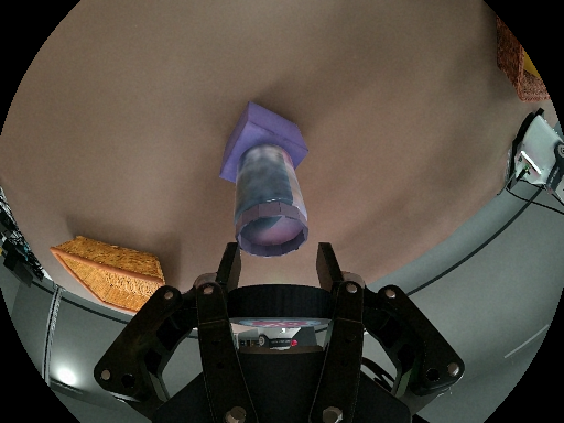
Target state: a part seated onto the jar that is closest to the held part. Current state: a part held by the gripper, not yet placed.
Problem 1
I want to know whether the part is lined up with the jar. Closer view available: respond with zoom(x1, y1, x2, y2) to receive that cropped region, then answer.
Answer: zoom(210, 170, 390, 350)
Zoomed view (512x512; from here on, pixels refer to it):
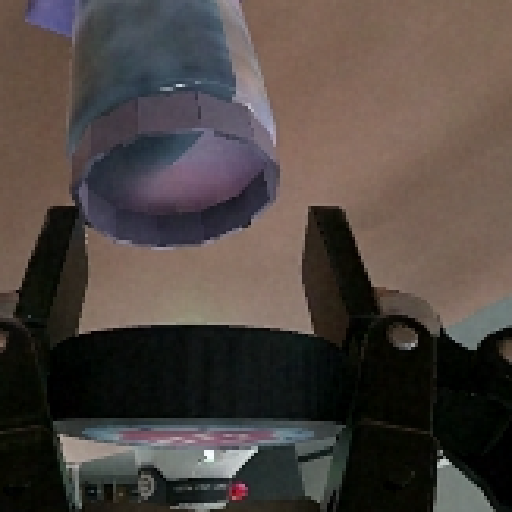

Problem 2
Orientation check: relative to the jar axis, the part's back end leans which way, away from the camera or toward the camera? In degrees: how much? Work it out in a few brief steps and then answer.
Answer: If it were straight, the part would be seen about 72° from end-on
It's seen about 77° from end-on
Its back end leans 77 - 72 = 5° away from the camera, so its leading end points toward the camera
Answer: 5° away

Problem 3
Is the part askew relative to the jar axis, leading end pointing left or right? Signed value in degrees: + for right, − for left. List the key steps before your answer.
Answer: Leading end at [197, 365]
10 mm back along its center line: [197, 419]
If it were straight, that would be at [204, 418]
The difference has a component of 7.5 px left
At about 5.87 px/mm, that's 7.5 / 5.87 = 1.3 mm
Its back end leans asin(1.3 / 10) = 7° that way, so its leading end points right
Answer: 7

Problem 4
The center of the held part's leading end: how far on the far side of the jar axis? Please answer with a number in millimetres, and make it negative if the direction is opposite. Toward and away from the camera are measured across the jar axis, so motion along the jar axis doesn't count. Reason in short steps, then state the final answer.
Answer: Leading end at [197, 365], jar at [177, 197]
Gap along the axis ≈ 38.9 mm
Pushed straight on, it lands at [176, 190]
Its miss has a component of 6.8 px toward the camera
Scale that way ≈ 2.65 px/mm
Offset = 6.8 / 2.65 = 2.6 mm
Answer: -2.6

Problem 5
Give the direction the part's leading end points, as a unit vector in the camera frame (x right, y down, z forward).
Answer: [0.00, -0.79, 0.61]
